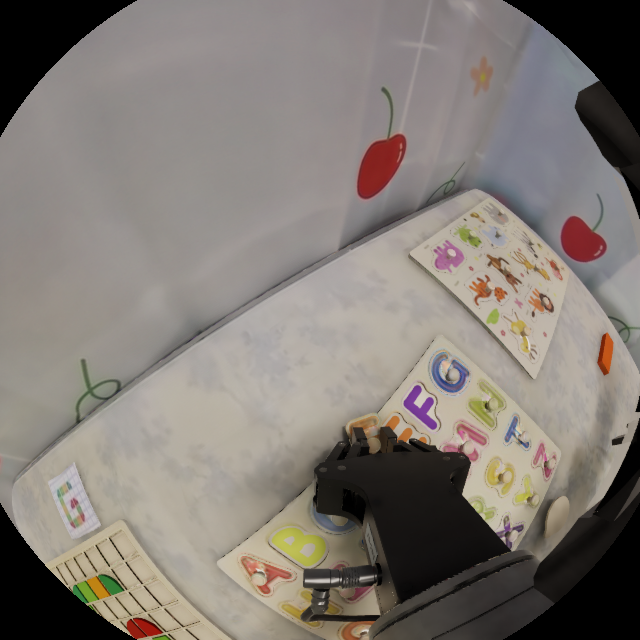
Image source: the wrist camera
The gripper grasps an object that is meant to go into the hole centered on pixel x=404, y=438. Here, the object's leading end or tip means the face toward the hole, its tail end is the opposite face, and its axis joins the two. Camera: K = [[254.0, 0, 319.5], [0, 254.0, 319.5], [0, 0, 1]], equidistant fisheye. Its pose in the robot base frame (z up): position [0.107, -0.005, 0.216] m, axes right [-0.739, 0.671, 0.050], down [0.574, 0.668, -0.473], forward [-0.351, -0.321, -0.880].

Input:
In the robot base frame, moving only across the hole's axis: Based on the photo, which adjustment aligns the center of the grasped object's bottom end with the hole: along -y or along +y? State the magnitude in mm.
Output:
20.1 mm +y
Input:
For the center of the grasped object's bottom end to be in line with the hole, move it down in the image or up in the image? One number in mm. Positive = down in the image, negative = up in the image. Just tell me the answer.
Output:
-0.5
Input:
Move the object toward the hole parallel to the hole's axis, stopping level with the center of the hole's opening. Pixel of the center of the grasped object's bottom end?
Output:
x=368, y=442
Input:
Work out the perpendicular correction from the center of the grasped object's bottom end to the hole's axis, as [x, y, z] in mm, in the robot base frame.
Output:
[-23.7, 20.1, 0.0]
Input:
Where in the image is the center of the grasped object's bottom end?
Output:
x=370, y=442
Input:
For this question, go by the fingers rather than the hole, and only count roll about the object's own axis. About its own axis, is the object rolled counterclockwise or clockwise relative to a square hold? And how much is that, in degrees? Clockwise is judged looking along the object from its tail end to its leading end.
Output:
20 deg counterclockwise
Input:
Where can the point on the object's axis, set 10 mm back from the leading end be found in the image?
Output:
x=373, y=441
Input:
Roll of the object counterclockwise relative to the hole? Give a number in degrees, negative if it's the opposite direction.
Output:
-30
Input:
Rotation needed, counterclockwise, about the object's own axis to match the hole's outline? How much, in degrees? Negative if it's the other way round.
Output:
30
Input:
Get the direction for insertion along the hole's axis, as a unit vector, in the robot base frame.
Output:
[0.00, 0.00, -1.00]
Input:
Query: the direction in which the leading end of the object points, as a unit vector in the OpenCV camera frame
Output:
[-0.04, 0.54, 0.84]
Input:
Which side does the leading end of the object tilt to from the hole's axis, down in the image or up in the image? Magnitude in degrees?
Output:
4 deg down
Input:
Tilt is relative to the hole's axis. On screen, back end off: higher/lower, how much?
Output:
Higher, 4°
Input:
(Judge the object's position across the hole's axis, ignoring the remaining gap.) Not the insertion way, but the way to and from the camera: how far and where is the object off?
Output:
31.1 mm too close to the camera
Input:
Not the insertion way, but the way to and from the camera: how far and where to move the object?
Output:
31.1 mm farther from the camera
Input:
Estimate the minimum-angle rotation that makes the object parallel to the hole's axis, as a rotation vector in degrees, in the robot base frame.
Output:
[-4, 2, 0]
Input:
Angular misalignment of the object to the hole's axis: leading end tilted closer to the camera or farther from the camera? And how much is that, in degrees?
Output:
1 deg farther
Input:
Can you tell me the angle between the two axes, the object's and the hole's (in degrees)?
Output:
4
